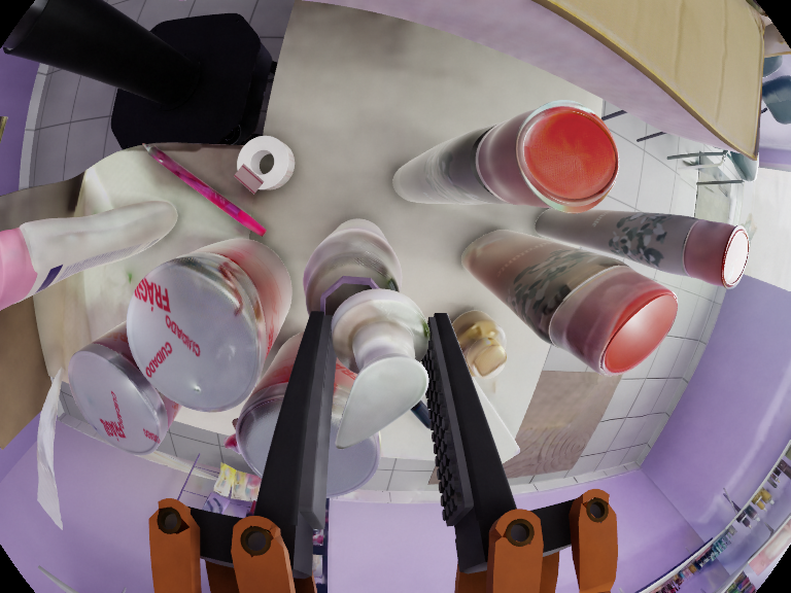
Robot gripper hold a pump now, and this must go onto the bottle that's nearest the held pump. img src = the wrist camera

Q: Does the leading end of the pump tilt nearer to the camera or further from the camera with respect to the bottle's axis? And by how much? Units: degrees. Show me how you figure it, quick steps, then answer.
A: Leading end at (378, 329)
20 mm back along its center line: (383, 370)
If it were straight, that would be at (382, 358)
The difference has a component of 11.9 px further from the camera
At about 3.12 px/mm, that's 11.9 / 3.12 = 3.8 mm
Its tail end leans asin(3.8 / 20) = 11° that way, so its leading end points nearer to the camera
So: 11 deg nearer
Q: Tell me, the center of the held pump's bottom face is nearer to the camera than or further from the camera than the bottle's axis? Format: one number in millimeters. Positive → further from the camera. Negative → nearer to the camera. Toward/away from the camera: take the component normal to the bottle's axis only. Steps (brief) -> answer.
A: Leading end at (378, 329), bottle at (353, 313)
Gap along the axis ≈ 11.6 mm
Pushed straight on, it lands at (376, 316)
Its miss has a component of 4.9 px further from the camera
Scale that way ≈ 2.59 px/mm
Offset = 4.9 / 2.59 = 1.9 mm
So: 1.9
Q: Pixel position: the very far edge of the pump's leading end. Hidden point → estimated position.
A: (379, 365)
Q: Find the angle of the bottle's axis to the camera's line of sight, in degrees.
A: 21
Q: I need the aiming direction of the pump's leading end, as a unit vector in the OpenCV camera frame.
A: [-0.11, -0.48, 0.87]
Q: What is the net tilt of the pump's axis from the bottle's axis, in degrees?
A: 11
